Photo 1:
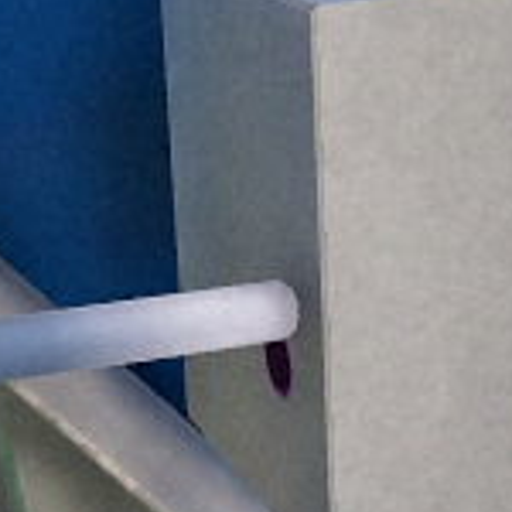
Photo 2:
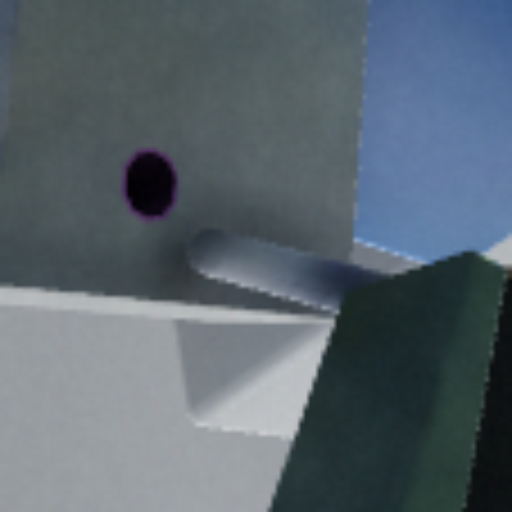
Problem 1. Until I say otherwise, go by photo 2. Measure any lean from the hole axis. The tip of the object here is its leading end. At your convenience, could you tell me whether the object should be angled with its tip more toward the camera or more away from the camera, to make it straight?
Away
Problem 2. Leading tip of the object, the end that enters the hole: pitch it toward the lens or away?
Away
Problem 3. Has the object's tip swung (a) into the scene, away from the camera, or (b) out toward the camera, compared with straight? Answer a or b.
b
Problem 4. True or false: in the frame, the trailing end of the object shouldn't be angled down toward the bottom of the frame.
True
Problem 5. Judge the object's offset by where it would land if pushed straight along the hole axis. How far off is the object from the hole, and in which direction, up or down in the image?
8.6 mm down
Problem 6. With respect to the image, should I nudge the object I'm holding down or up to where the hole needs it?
up
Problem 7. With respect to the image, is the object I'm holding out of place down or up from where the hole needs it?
down
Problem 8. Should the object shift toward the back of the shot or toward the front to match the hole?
Toward the front
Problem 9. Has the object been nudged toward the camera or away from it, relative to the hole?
Away from it
